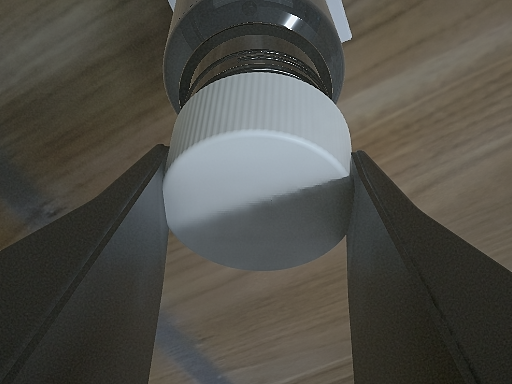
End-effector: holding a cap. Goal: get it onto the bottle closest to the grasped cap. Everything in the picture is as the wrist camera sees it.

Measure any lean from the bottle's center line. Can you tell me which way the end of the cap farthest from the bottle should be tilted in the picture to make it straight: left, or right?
Right
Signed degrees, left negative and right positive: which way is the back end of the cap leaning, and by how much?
-4.8°
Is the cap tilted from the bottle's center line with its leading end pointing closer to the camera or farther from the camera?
closer
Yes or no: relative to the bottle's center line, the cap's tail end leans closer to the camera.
no
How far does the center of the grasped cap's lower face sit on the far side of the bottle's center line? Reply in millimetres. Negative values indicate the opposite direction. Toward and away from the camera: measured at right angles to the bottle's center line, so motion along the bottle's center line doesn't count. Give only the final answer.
0
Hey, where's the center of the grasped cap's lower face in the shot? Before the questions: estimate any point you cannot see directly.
x=261, y=148
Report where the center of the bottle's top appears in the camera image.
x=258, y=136
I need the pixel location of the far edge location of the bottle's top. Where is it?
x=263, y=197
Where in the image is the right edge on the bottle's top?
x=335, y=131
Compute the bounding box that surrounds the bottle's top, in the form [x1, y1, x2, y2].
[182, 65, 335, 197]
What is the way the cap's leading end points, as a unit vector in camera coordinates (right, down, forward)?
[0.04, -0.69, 0.72]
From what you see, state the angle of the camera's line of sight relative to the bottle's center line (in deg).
31.9
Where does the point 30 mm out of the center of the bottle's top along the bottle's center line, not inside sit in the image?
x=265, y=227
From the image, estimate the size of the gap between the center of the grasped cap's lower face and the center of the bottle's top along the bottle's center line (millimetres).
5
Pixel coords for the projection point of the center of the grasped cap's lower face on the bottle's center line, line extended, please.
x=259, y=148
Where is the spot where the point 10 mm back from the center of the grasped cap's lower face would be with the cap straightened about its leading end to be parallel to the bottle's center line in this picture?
x=263, y=175
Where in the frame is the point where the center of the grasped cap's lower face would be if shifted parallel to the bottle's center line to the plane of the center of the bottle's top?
x=260, y=136
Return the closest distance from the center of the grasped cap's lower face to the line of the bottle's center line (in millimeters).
0
